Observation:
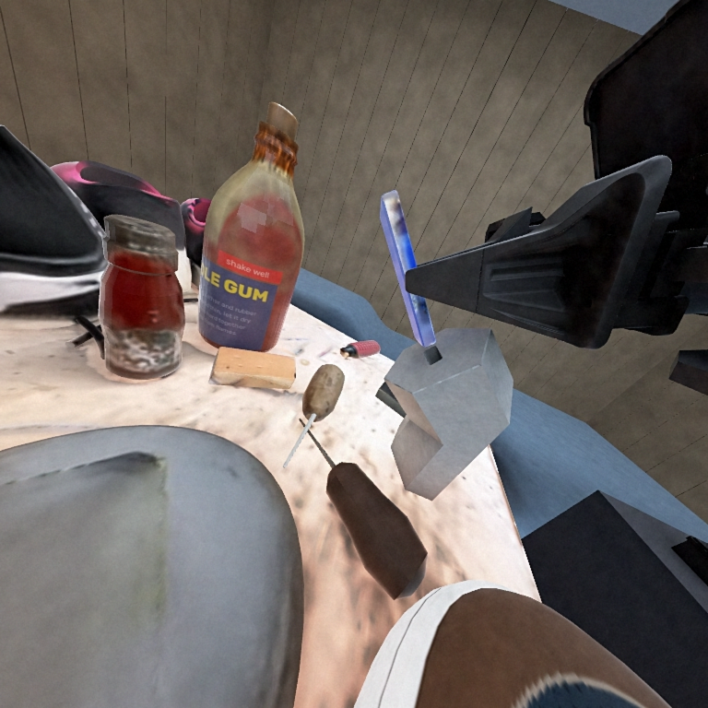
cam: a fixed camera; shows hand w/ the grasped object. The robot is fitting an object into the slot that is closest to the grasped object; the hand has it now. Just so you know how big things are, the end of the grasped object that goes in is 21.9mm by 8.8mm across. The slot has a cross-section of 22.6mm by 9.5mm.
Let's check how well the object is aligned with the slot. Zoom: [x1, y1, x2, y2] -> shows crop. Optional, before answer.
[330, 190, 510, 370]
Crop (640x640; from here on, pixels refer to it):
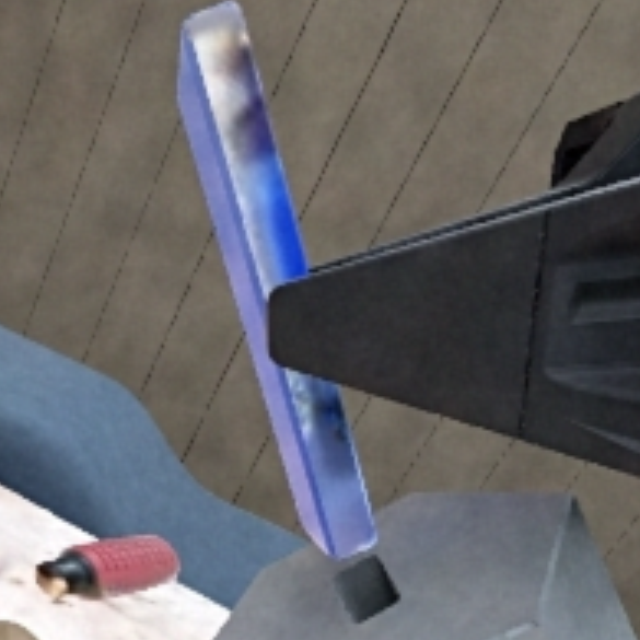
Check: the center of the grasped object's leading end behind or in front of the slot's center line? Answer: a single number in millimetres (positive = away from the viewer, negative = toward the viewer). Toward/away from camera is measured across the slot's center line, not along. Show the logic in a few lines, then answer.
Leading end at (340, 539), slot at (363, 588)
Gap along the axis ≈ 8.5 mm
Pushed straight in, it lands at (360, 577)
Its miss has a component of 11.1 px away from the viewer
Scale that way ≈ 2.44 px/mm
Offset = 11.1 / 2.44 = 4.5 mm
Answer: +4.5
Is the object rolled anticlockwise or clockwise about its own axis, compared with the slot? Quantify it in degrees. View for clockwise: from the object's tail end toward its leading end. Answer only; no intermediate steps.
8° anticlockwise
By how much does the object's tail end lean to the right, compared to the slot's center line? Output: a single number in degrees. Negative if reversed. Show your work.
Leading end at (340, 539)
50 mm back along its center line: (262, 258)
If it were straight, that would be at (203, 289)
The difference has a component of 66.5 px to the right
At about 6.63 px/mm, that's 66.5 / 6.63 = 10.0 mm
Its tail end leans asin(10.0 / 50) = 12° that way, so its leading end points to the left
Answer: +12
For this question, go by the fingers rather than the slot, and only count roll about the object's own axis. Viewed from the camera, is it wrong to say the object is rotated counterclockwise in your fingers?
No
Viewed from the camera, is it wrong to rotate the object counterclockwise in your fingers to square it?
Yes
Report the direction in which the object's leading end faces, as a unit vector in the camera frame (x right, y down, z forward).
[0.36, 0.88, 0.32]
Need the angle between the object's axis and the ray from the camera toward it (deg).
69
